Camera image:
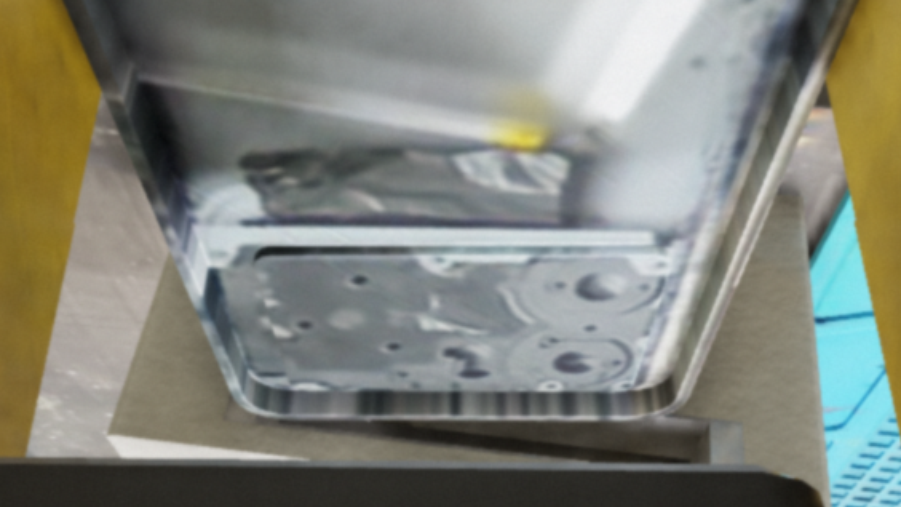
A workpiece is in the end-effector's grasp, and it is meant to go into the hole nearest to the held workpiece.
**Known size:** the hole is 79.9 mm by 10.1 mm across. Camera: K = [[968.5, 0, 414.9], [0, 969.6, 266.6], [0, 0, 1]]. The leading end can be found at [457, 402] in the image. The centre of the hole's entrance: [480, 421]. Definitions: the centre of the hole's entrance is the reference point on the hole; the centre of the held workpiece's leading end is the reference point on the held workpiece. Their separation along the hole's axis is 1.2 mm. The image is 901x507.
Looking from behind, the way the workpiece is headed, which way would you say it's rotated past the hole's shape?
Counterclockwise.

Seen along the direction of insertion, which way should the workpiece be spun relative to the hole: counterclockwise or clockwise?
It should be spun clockwise.

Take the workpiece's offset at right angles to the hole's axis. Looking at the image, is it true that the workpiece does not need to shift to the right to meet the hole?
No

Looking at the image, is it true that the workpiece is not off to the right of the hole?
Yes
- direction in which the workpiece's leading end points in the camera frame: [0.04, 0.56, 0.83]
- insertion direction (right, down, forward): [0.03, 0.55, 0.84]
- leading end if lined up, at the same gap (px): [480, 418]

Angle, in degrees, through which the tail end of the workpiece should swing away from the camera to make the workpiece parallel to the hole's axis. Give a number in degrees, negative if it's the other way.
-1
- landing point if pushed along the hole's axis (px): [457, 405]

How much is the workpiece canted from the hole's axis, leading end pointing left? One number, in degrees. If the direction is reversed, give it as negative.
0

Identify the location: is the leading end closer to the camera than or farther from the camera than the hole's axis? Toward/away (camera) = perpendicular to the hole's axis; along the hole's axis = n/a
farther

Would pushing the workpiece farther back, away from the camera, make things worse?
Yes
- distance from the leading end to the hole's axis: 5 mm
